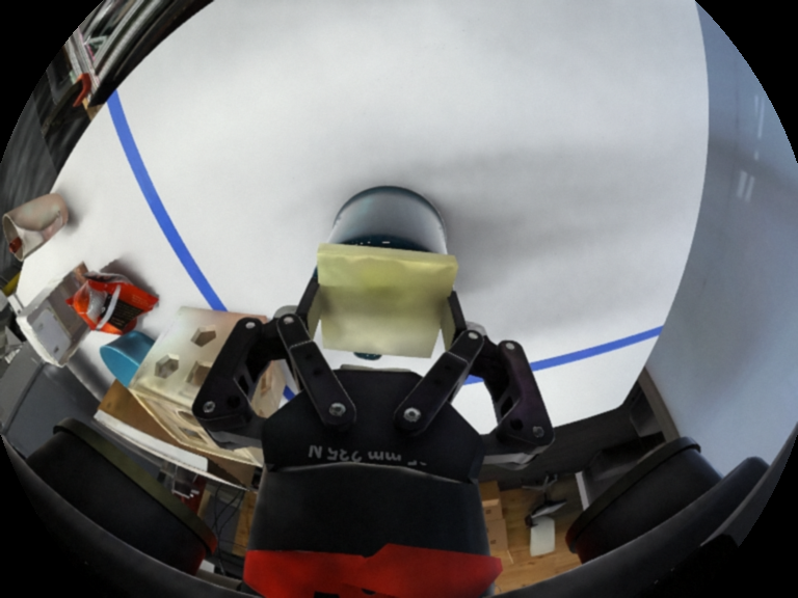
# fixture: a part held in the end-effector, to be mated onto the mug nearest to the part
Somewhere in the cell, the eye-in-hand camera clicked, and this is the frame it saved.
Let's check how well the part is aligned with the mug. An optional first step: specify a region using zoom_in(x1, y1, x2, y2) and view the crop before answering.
zoom_in(250, 150, 510, 410)
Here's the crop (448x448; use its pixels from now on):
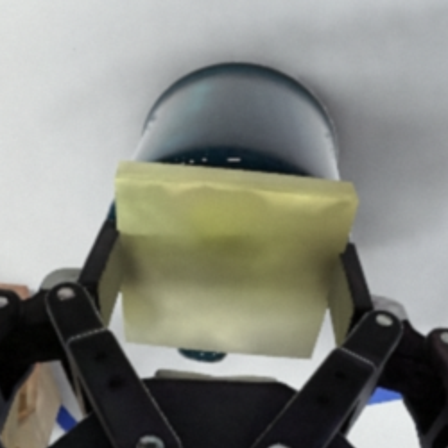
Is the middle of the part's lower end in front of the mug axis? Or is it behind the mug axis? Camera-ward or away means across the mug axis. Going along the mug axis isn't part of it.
In front
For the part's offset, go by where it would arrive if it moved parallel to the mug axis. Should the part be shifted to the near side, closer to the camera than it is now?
No
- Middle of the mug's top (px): (224, 266)
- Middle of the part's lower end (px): (225, 261)
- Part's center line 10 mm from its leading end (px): (223, 279)
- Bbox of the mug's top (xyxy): [104, 156, 346, 347]
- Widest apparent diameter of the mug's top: 243 px
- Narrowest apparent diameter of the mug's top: 189 px
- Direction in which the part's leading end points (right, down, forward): [0.02, -0.62, 0.78]
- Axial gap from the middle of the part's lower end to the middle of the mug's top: 2.5 mm
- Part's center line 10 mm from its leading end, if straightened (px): (223, 279)
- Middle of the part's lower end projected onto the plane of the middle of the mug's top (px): (225, 257)
